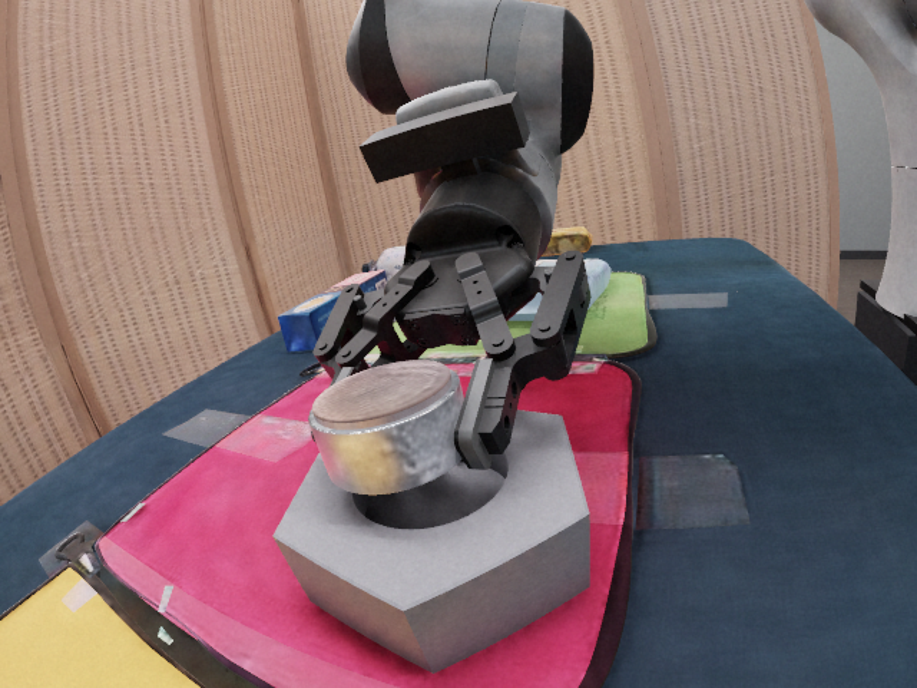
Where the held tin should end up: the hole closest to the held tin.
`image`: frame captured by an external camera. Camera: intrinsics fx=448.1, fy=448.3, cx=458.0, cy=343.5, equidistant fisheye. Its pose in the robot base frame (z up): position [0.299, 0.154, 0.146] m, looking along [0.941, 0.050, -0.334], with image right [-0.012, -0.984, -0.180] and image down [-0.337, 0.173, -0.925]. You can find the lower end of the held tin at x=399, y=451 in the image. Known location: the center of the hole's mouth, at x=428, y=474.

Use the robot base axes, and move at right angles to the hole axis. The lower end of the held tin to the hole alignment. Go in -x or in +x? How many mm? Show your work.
Move right ≈ 8.6 mm, along [0.23, -0.97, 0.00]
Move away from the camera ≈ -3.7 mm, along [0.97, 0.23, 0.00]
x: 8.6 × 0.23 + -3.7 × 0.97 = -1.6 mm
Answer: -x, 1.6 mm

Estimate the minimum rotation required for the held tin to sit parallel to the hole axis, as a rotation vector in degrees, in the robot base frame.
[2, -3, 0]

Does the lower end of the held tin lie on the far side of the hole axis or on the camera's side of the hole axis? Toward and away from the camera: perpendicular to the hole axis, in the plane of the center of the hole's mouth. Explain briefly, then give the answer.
Bottom at x=399, y=451, hole at x=428, y=474
Gap along the axis ≈ 11.7 mm
Pushed straight in, it lands at x=406, y=475
Its miss has a component of 5.2 px away from the camera
Scale that way ≈ 1.41 px/mm
Offset = 5.2 / 1.41 = 3.7 mm
Answer: far side

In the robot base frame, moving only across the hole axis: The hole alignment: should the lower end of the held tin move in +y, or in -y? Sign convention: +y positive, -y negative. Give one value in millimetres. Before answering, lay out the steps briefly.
Move right ≈ 8.6 mm, along [0.23, -0.97, 0.00]
Move away from the camera ≈ -3.7 mm, along [0.97, 0.23, 0.00]
y: 8.6 × -0.97 + -3.7 × 0.23 = -9.2 mm
Answer: -9.2

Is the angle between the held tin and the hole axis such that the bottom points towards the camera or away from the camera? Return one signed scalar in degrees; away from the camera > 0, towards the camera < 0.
-4

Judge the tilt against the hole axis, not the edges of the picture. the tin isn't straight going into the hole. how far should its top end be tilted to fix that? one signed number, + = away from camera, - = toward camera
-4°

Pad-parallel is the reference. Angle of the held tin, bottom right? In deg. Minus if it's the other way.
1

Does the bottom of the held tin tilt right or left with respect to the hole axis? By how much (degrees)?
right, 1°

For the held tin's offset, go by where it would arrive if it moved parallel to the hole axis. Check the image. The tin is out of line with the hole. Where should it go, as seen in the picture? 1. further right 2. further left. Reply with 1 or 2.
1

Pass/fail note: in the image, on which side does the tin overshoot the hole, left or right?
Left
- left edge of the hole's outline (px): x=352, y=494
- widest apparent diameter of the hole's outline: 159 px
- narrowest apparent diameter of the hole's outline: 92 px
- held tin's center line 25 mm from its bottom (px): x=382, y=393
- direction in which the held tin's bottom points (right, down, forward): [0.21, 0.94, 0.28]
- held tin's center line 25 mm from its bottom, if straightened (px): x=383, y=394
